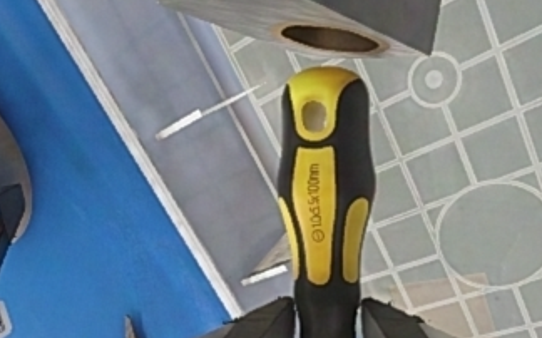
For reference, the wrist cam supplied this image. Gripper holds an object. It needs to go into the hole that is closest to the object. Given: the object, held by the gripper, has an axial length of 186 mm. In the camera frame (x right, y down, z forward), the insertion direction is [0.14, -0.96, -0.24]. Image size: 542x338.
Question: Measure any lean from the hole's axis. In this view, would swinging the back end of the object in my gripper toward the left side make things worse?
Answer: No
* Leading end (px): (325, 67)
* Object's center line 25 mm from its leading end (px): (325, 163)
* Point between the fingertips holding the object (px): (327, 306)
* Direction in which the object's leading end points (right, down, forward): [-0.01, -0.98, -0.21]
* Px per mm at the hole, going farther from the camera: 0.9
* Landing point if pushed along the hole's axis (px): (329, 39)
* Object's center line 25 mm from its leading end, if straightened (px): (311, 162)
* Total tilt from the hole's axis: 9 degrees
